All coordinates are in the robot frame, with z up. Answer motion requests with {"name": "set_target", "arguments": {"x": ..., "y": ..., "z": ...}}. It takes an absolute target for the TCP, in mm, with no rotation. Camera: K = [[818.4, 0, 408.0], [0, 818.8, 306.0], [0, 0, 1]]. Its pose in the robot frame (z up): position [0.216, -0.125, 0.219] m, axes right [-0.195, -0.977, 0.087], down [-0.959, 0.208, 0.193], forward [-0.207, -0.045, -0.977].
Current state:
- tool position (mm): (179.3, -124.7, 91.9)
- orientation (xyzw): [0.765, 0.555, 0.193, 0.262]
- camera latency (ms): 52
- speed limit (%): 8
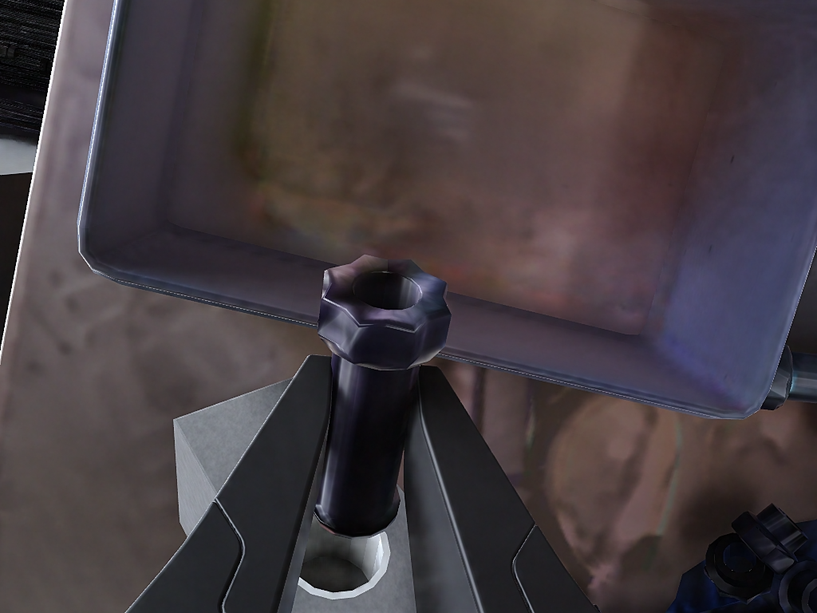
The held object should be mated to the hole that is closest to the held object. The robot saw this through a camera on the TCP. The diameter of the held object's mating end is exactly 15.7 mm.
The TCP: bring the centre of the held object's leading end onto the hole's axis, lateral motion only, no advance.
{"name": "set_target", "arguments": {"x": 181.0, "y": -123.6, "z": 89.6}}
